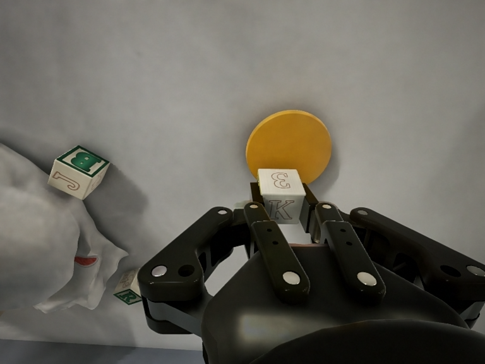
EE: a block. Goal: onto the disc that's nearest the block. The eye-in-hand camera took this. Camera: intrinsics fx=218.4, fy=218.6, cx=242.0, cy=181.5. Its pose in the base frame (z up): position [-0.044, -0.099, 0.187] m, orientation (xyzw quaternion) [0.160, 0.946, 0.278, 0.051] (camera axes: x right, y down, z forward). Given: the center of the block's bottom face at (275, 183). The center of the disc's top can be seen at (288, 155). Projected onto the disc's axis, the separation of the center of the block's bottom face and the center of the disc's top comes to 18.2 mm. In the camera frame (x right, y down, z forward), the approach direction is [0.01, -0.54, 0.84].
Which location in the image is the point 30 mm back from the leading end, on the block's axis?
(280, 210)
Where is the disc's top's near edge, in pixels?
(278, 115)
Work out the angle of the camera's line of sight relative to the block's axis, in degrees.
39 degrees
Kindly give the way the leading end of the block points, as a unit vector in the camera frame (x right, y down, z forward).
[-0.02, -0.60, 0.80]
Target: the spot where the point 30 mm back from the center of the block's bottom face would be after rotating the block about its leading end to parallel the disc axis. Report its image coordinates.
(280, 207)
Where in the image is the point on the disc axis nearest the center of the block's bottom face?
(292, 166)
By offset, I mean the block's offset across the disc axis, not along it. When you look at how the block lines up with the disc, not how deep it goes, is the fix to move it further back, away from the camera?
No
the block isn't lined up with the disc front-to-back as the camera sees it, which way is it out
back, away from the camera
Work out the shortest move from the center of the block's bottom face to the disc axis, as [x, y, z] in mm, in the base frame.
[-17.0, -11.3, 0.0]
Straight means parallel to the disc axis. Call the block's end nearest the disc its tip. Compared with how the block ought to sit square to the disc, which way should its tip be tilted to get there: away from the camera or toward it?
Away from the camera
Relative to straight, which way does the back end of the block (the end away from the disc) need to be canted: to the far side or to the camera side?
Camera side
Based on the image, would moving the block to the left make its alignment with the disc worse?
Yes
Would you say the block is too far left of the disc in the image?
Yes
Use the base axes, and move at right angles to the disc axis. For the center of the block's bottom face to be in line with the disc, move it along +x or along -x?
-x
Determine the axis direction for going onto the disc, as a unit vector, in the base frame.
[0.00, 0.00, -1.00]
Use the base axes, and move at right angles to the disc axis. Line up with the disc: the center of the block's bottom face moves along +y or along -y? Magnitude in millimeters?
-y, 11.3 mm
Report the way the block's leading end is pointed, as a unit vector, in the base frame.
[0.00, -0.08, -1.00]
